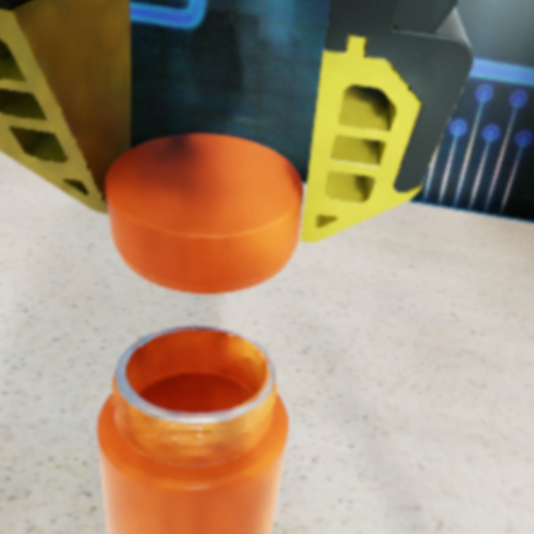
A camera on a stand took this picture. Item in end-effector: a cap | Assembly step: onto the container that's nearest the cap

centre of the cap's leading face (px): [208, 235]
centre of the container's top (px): [198, 366]
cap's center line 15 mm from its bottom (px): [207, 188]
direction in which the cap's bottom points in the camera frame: [-0.11, 0.71, 0.70]
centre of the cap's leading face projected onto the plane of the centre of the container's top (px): [205, 312]

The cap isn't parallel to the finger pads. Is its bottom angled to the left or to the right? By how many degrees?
left, 1°

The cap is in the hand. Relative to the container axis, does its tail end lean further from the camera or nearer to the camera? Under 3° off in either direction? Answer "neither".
nearer

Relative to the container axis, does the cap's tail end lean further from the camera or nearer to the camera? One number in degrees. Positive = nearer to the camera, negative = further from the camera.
+13

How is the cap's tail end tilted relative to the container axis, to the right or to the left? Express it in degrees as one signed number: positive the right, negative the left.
-3

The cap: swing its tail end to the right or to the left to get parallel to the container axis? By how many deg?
right, 3°

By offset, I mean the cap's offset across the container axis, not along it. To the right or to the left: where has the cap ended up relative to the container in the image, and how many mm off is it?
To the right, 1.5 mm

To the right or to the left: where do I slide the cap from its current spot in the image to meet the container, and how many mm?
To the left, 1.5 mm

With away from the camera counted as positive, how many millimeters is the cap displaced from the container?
27.8 mm

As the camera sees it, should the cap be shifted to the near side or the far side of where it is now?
the near side
